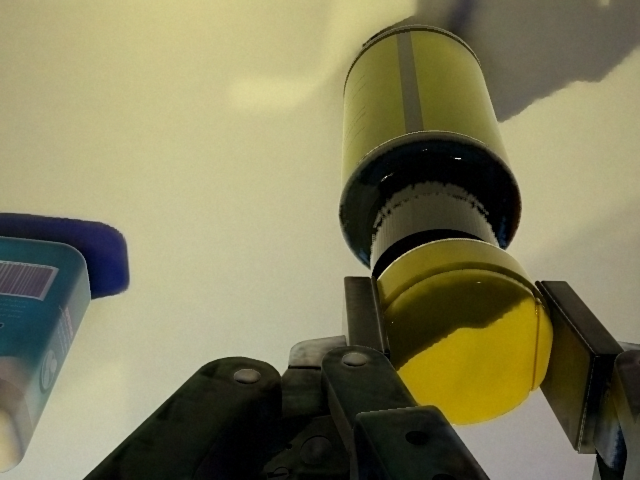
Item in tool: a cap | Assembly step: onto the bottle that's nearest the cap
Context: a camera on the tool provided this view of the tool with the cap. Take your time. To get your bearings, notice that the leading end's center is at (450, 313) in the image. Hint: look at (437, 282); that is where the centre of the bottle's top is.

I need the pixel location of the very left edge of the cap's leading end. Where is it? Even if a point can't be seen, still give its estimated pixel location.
(366, 328)
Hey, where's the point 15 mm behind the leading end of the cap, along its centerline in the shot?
(462, 351)
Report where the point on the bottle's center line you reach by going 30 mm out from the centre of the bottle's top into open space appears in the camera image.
(449, 375)
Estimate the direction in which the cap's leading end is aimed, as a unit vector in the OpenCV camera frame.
[-0.02, -0.45, 0.89]
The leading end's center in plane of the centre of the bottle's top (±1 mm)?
No
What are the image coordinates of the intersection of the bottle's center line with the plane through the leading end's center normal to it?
(440, 309)
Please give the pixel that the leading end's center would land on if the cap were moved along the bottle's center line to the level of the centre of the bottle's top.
(446, 286)
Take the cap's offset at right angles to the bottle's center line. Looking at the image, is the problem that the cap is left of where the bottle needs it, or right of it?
It's right of it.
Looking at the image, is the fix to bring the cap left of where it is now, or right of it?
The fix is to bring it left.
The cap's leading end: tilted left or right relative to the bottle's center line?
Left
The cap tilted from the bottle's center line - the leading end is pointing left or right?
Left
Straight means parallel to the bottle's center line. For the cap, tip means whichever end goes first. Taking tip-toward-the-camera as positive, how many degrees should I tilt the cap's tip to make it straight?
10 degrees
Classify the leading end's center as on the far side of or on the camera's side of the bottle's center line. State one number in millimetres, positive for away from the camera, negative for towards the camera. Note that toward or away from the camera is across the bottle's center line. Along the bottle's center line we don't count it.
1.6
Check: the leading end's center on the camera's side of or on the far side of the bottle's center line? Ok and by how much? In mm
Far side, 1.6 mm
